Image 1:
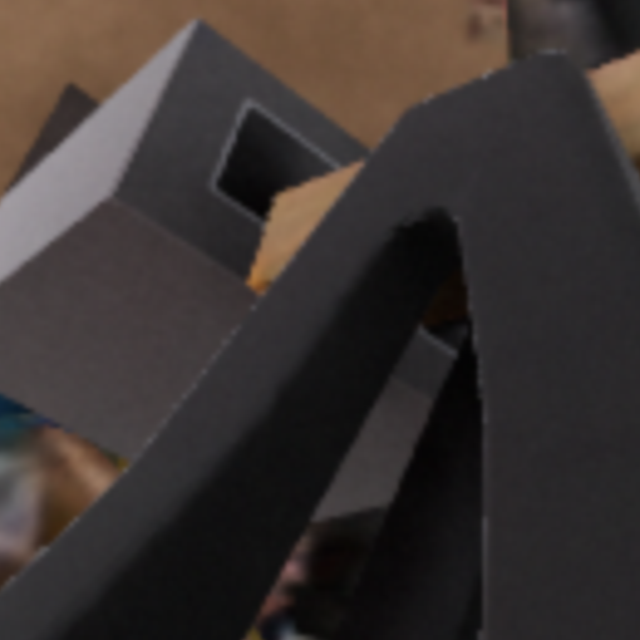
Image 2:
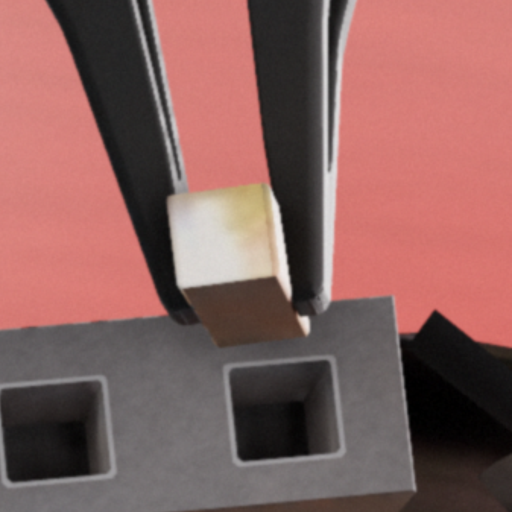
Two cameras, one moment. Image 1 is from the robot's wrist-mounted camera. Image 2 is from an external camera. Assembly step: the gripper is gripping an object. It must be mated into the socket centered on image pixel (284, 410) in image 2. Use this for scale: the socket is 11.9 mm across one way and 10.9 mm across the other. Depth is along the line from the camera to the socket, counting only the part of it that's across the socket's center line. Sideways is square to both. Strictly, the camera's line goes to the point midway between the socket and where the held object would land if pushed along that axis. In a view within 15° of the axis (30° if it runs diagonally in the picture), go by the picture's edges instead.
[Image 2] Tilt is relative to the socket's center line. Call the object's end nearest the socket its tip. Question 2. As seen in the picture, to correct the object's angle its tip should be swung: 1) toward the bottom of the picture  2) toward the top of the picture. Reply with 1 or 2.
1

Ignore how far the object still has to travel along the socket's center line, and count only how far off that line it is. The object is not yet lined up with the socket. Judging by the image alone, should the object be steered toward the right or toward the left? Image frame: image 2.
Toward the right

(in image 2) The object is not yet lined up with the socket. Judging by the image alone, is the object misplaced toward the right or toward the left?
Toward the left

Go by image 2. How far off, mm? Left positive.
4 mm

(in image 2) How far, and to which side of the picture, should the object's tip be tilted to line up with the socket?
10° to the left

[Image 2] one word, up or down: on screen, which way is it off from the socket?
up

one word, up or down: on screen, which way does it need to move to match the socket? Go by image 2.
down

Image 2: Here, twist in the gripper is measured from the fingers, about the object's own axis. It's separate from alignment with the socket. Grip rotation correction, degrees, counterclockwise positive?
+2°

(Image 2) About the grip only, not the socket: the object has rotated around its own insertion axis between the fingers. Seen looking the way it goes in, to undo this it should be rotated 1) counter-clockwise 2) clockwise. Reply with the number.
1

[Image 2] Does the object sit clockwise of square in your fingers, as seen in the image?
Yes
